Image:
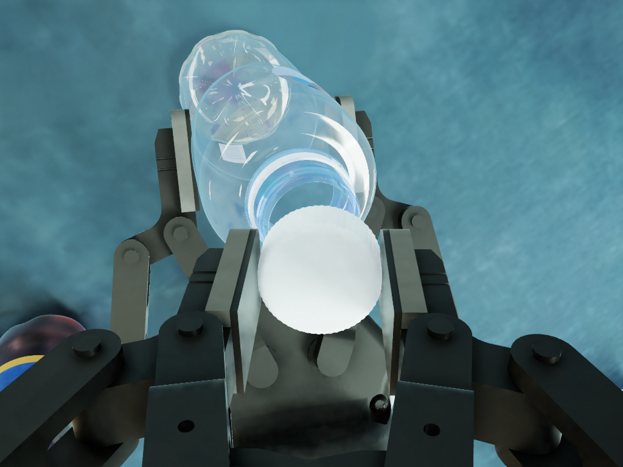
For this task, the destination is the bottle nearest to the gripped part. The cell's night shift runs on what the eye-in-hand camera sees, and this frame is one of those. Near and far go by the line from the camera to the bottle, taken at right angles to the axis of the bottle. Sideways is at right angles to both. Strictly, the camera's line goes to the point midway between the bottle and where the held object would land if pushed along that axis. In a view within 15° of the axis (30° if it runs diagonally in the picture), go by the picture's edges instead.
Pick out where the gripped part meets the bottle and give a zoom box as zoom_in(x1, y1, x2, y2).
zoom_in(240, 130, 460, 350)
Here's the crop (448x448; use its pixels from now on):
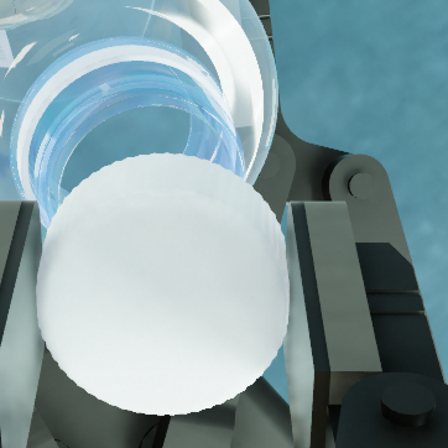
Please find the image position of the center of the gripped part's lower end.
(165,266)
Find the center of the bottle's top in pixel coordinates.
(148,191)
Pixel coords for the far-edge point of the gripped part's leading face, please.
(214,364)
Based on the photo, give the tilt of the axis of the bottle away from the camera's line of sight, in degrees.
27 deg
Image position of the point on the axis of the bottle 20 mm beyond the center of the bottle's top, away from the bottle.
(184,255)
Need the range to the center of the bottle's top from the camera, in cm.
18.5 cm
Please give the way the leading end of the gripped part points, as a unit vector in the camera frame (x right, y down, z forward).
[0.04, -0.41, 0.91]
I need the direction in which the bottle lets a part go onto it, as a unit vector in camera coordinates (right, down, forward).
[-0.22, -0.40, 0.89]
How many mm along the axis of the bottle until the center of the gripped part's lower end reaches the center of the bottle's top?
12 mm
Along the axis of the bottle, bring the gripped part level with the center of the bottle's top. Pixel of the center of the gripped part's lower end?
(145,228)
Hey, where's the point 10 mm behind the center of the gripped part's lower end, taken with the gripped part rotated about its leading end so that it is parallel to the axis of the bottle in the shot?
(184,302)
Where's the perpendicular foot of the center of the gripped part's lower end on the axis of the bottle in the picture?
(168,226)
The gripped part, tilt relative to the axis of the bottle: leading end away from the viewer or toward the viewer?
Away
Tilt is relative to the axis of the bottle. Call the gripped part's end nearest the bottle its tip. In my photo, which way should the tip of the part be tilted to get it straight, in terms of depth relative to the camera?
Toward the camera
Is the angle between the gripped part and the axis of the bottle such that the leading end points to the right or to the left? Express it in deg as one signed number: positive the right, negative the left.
+13
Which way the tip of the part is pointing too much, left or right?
It points too much to the right.
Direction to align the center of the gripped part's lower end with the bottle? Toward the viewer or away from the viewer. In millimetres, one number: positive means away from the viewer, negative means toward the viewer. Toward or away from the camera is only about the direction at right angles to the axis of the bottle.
-5
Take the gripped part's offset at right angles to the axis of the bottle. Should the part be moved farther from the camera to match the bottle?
No
